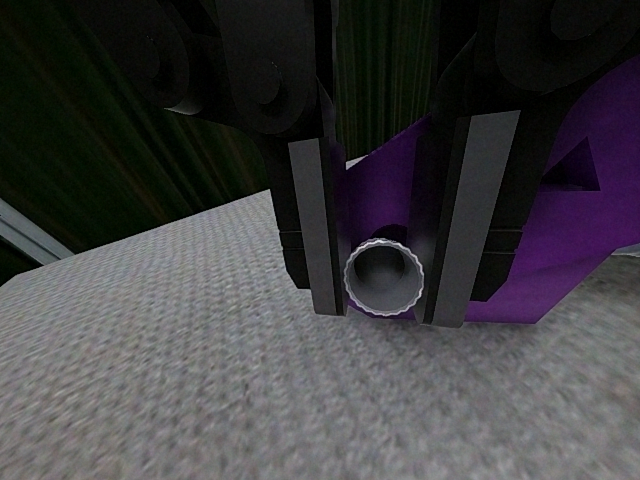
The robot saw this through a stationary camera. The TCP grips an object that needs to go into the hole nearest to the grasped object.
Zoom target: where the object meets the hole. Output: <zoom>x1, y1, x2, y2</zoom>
<zoom>320, 170, 480, 330</zoom>
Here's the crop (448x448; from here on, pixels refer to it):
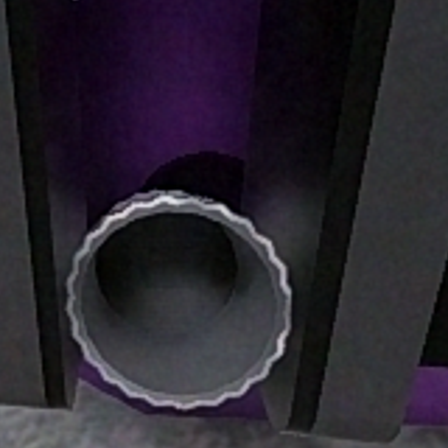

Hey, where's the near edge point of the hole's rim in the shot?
[202, 151]

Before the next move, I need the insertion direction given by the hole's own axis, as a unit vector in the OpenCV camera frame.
[0.29, -0.44, 0.85]

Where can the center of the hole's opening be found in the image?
[203, 212]

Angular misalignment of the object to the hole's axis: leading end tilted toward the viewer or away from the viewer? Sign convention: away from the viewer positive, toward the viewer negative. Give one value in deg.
22.5

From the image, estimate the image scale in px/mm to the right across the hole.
8.4

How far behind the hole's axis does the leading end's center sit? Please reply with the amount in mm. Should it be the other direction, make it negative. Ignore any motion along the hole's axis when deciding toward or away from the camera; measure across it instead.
-3.1

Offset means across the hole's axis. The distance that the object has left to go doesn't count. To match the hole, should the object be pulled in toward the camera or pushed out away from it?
Pushed out

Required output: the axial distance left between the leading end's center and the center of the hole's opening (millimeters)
16.7

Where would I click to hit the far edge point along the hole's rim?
[204, 267]

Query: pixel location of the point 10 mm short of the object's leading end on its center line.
[169, 286]

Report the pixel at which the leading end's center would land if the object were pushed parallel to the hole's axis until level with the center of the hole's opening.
[165, 192]

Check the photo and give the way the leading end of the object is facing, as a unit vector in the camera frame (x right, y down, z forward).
[0.25, -0.06, 0.97]

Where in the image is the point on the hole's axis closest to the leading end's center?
[210, 290]

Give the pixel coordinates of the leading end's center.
[162, 263]

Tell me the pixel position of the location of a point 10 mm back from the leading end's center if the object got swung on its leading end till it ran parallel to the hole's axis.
[160, 328]
